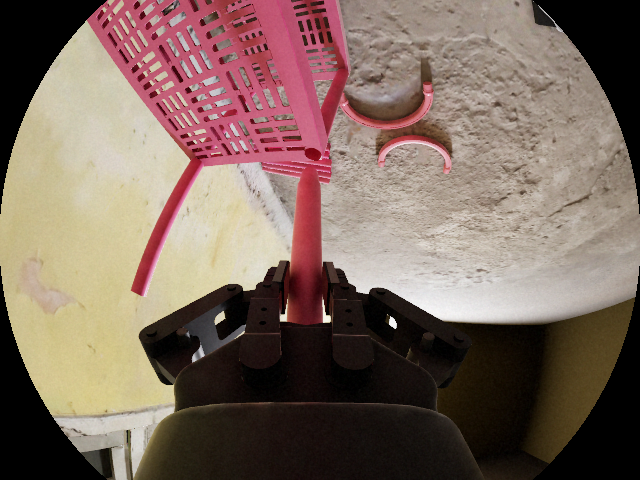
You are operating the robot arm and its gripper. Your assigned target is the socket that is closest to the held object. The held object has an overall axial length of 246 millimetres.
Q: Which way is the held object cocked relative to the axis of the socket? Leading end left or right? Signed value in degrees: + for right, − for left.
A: -8
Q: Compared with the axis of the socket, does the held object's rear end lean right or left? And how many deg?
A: right, 8°
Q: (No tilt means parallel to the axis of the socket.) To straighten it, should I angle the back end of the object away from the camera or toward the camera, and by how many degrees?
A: Away from the camera, 18 degrees
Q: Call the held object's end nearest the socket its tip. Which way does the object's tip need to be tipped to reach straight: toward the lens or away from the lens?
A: Toward the lens, by 18°.
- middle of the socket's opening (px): (312, 154)
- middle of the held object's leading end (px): (309, 173)
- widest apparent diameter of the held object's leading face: 16 px
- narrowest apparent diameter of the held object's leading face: 13 px
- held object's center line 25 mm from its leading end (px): (309, 187)
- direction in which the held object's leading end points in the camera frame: [-0.01, -0.79, 0.61]
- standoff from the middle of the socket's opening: 31 mm
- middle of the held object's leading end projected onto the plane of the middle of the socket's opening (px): (315, 154)
